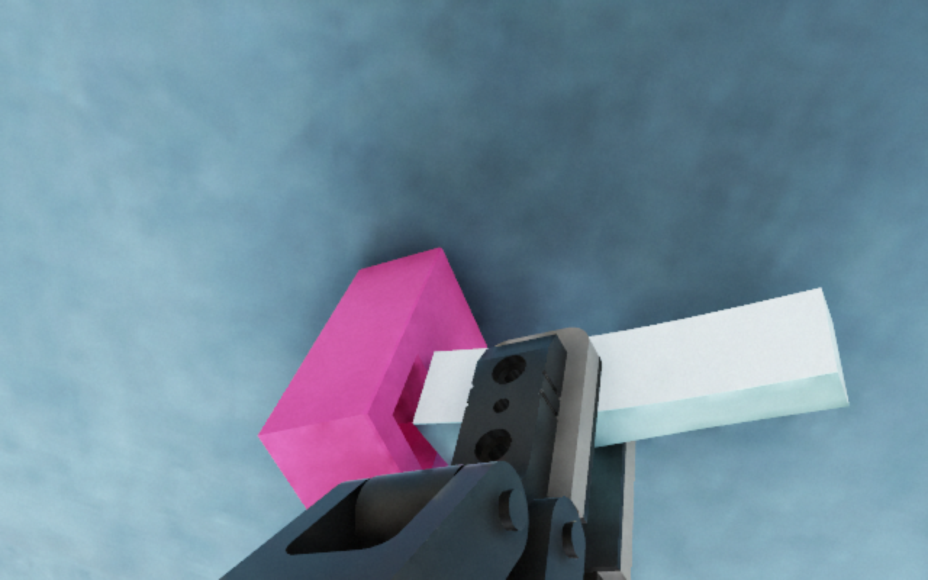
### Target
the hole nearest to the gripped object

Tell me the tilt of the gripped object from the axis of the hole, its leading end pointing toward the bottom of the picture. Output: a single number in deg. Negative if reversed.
0

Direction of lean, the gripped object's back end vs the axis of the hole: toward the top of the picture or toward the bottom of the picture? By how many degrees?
0°

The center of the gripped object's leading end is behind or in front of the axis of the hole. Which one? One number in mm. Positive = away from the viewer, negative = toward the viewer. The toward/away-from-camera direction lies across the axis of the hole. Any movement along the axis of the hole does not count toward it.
+6

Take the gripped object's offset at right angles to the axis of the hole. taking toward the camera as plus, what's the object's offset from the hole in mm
-6 mm

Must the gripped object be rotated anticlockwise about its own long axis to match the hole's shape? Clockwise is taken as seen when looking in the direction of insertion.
No

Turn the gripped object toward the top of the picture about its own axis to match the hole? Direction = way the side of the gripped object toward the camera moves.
Yes

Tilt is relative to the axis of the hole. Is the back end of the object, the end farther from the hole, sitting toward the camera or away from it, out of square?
Toward the camera
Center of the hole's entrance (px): (422, 414)
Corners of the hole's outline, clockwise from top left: (417, 353), (448, 414), (428, 480), (392, 414)
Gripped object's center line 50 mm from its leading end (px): (676, 366)
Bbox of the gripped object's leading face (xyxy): [412, 351, 470, 470]
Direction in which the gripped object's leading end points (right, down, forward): [-0.86, 0.23, 0.46]
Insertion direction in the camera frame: [-0.91, 0.23, 0.35]
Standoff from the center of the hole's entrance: 2 mm
